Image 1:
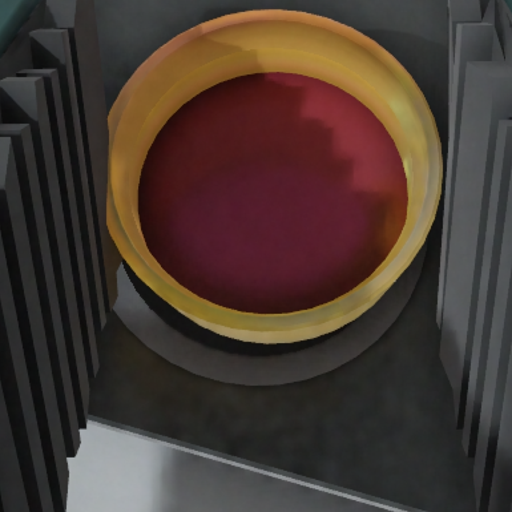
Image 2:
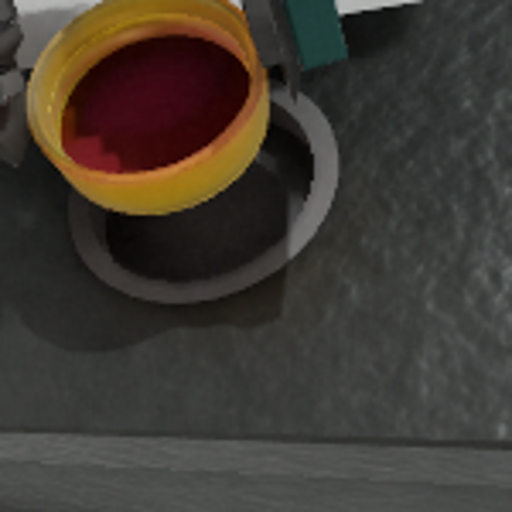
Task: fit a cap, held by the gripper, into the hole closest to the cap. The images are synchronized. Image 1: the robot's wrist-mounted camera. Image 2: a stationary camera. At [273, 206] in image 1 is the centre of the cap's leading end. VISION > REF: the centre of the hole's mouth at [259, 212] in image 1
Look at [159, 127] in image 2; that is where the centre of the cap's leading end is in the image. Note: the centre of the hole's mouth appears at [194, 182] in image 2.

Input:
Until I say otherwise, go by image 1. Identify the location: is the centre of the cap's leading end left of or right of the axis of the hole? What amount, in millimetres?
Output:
1.2 mm right

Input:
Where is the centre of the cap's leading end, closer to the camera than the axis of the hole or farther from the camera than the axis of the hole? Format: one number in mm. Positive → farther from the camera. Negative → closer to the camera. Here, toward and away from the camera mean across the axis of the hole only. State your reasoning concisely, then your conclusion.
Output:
Image 1: leading end at [273, 206], hole at [259, 212]
Image 2: leading end at [159, 127], hole at [194, 182]
Let g be the gap along the axis, d the offset away from image 1's camera, and s the offset to the right in image 1
s ≈ 1.2 mm
In image 1 it looks 0.8 mm out along the axis: 0.27 g + 0.96 d - 0.02 s = 0.8
In image 2 it looks 7.7 mm out along the axis: 0.61 g - 0.71 d + 0.36 s = 7.7
Solving: g = 9.7 mm, d = -1.9 mm
So: -1.9

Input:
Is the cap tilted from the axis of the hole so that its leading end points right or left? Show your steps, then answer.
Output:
Leading end at [273, 206]
10 mm back along its center line: [269, 162]
If it were straight, that would be at [283, 171]
The difference has a component of 15.1 px left
At about 12.89 px/mm, that's 15.1 / 12.89 = 1.2 mm
Its rear end leans asin(1.2 / 10) = 7° that way, so its leading end points right
So: right

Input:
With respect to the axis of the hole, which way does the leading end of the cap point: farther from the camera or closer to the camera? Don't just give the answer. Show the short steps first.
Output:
Leading end at [273, 206]
10 mm back along its center line: [269, 162]
If it were straight, that would be at [283, 171]
The difference has a component of 5.6 px farther from the camera
At about 12.28 px/mm, that's 5.6 / 12.28 = 0.5 mm
Its rear end leans asin(0.5 / 10) = 3° that way, so its leading end points closer to the camera
So: closer
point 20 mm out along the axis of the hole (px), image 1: [273, 144]
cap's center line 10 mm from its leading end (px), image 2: [140, 80]
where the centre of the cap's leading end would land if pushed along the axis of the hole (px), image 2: [186, 171]
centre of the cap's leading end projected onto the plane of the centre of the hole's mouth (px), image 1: [266, 234]

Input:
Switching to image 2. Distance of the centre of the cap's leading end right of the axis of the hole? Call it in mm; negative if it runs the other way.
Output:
-0.2

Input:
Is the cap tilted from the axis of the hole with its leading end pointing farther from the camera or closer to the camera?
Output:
farther

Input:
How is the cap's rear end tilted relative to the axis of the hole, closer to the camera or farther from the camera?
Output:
closer
